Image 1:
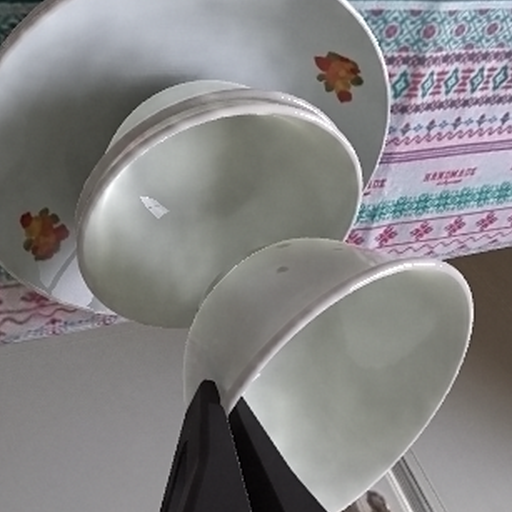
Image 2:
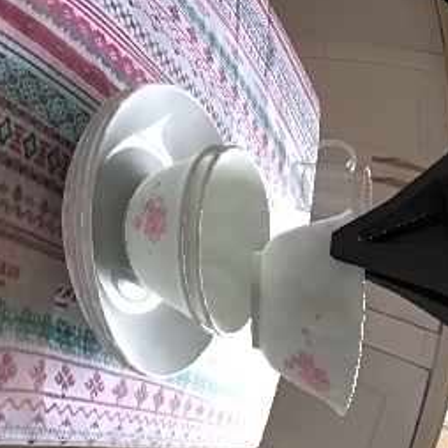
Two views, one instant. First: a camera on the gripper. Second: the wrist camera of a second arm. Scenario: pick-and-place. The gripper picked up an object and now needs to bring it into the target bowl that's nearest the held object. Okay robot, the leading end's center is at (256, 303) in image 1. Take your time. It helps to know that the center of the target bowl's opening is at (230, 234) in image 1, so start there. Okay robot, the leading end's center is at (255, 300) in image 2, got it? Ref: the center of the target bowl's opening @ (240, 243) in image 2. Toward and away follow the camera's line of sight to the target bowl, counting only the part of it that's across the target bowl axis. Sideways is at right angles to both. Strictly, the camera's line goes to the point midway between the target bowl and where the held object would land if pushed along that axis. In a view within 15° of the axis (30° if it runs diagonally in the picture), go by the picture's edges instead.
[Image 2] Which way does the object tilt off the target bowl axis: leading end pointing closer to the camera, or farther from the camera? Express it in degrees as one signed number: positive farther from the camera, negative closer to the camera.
-14
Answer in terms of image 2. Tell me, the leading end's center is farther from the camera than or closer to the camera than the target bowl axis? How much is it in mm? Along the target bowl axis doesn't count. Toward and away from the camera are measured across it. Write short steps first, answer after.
Image 2: leading end at (255, 300), target bowl at (240, 243)
Image 1: leading end at (256, 303), target bowl at (230, 234)
Let g be the gap along the axis, d the offset away from image 2's camera, and s the offset downward in image 2
s ≈ 29.7 mm
In image 2 it looks 10.4 mm out along the axis: 0.93 g + 0.37 d - 0.02 s = 10.4
In image 1 it looks -1.4 mm across the axis (right is positive): 1.0 d - 0.09 s = -1.4
Solving: g = 11.3 mm, d = 1.3 mm
So: Farther, 1.3 mm
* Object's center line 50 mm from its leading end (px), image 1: (343, 403)
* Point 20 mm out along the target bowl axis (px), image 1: (247, 275)
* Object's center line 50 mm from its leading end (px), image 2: (344, 311)
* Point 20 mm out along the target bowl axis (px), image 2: (274, 249)
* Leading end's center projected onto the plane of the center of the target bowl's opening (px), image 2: (237, 296)
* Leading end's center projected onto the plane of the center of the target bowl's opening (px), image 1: (246, 281)
